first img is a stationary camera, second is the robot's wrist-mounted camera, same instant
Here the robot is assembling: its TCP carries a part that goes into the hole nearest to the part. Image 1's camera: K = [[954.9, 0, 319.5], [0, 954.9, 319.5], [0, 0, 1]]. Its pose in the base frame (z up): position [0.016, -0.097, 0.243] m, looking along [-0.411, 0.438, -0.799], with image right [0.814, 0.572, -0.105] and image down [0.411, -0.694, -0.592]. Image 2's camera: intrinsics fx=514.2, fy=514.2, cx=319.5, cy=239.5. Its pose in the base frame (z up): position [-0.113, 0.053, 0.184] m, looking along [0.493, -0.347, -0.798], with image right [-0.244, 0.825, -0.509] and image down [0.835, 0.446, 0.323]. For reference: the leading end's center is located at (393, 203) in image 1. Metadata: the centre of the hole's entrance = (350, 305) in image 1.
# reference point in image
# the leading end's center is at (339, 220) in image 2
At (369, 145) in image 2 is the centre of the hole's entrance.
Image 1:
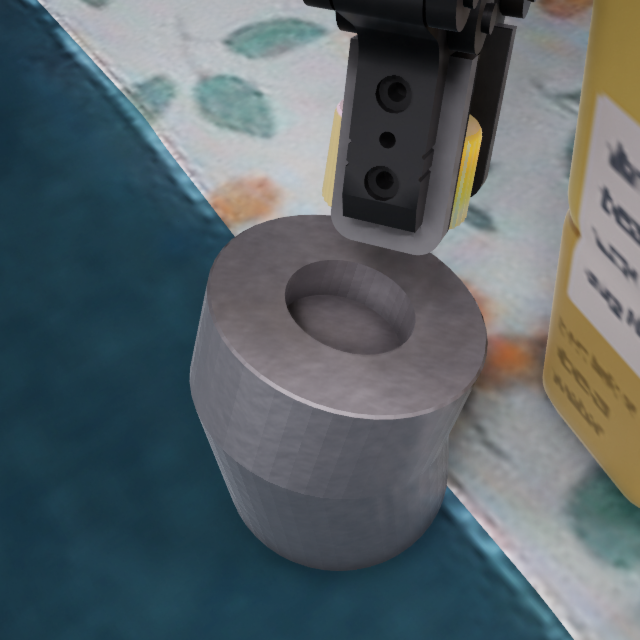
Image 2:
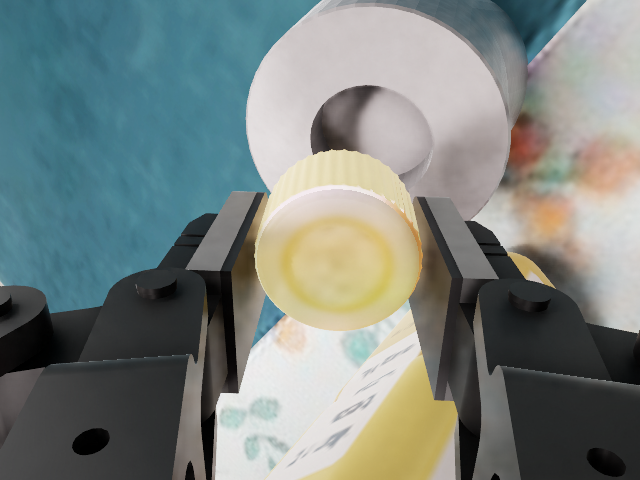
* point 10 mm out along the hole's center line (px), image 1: (361, 273)
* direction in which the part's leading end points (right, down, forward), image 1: [-0.13, 0.86, 0.49]
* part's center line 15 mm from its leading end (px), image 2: (337, 254)
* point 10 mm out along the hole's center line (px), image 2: (362, 164)
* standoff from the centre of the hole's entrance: 31.6 mm
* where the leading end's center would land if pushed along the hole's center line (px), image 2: (367, 151)
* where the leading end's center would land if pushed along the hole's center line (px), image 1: (356, 309)
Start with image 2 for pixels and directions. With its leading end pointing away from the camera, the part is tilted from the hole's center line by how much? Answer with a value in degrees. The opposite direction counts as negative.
13
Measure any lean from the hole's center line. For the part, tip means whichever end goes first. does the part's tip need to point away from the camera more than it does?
no
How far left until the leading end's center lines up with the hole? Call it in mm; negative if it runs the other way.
-0.1
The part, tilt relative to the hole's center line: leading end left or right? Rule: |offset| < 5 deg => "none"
left
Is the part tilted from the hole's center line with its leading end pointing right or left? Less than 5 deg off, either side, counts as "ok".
left
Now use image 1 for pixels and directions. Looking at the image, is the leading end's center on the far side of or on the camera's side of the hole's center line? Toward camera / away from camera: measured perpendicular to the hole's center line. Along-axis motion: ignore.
camera's side
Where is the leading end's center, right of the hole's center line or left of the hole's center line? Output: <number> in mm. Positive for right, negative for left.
1.5
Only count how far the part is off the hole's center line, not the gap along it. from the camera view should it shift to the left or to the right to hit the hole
to the left
